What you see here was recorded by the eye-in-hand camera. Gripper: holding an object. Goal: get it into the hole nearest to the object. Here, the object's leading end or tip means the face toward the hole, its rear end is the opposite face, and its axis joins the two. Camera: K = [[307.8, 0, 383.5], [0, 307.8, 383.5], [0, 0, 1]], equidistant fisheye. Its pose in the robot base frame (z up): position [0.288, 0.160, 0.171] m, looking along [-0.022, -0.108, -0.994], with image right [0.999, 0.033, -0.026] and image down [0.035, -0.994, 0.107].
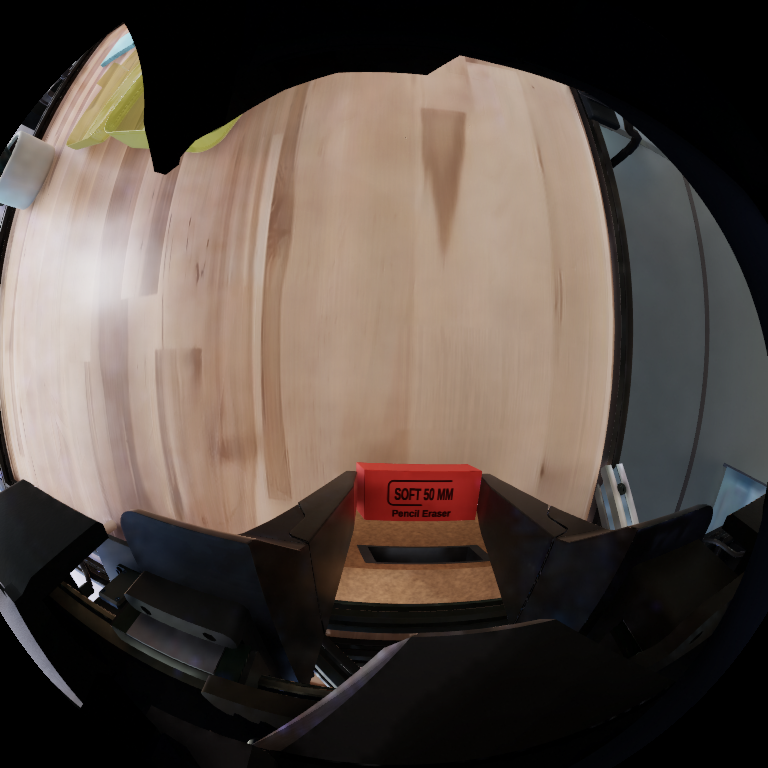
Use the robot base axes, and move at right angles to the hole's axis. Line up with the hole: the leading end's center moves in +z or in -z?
-z
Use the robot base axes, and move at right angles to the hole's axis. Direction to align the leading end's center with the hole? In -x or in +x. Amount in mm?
5.7 mm +x
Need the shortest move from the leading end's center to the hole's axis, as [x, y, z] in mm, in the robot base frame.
[5.7, 0.0, -3.4]
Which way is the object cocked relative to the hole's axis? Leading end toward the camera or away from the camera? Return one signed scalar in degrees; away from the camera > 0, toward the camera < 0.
1
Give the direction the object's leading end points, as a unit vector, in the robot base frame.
[0.01, -1.00, -0.02]
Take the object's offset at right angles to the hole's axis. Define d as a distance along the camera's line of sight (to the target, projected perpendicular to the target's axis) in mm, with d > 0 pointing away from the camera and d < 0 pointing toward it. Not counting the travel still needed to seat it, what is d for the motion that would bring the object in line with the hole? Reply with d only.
4.1
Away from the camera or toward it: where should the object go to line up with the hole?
Away from it
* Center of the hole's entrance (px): (424, 555)
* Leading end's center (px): (415, 516)
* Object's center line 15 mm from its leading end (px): (417, 480)
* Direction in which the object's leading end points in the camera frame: [-0.03, 0.99, 0.13]
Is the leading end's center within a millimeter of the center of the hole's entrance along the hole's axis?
No
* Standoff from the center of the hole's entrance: 21.1 mm
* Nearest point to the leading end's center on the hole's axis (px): (429, 512)
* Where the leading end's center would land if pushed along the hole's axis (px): (411, 560)
